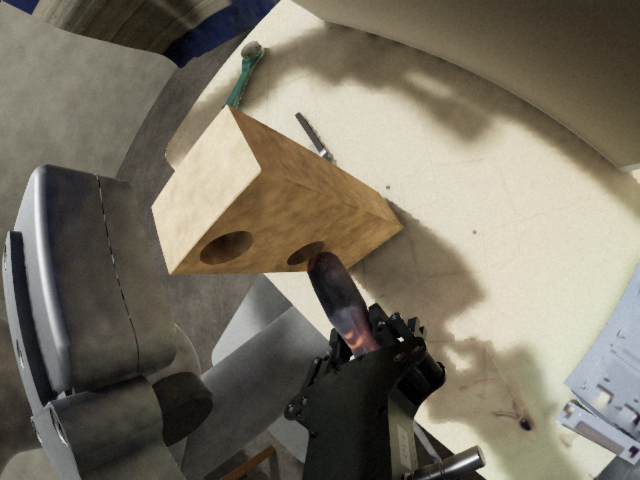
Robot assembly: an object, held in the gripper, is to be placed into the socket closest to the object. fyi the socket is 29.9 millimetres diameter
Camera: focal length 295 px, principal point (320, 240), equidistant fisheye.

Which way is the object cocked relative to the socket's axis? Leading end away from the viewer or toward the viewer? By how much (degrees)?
Away, 1°
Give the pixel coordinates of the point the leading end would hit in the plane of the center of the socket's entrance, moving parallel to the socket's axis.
(316, 254)
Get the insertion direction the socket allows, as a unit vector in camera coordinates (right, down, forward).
[-0.47, -0.81, 0.35]
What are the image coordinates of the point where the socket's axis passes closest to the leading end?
(306, 254)
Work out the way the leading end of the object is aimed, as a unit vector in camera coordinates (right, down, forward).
[-0.46, -0.81, 0.36]
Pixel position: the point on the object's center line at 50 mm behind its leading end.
(350, 314)
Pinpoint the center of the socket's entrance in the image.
(306, 253)
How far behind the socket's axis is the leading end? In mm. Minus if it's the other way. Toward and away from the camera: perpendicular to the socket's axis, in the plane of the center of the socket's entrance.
13.4
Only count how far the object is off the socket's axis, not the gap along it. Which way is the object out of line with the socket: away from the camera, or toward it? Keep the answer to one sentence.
It is out of line away from the camera.
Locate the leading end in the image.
(317, 255)
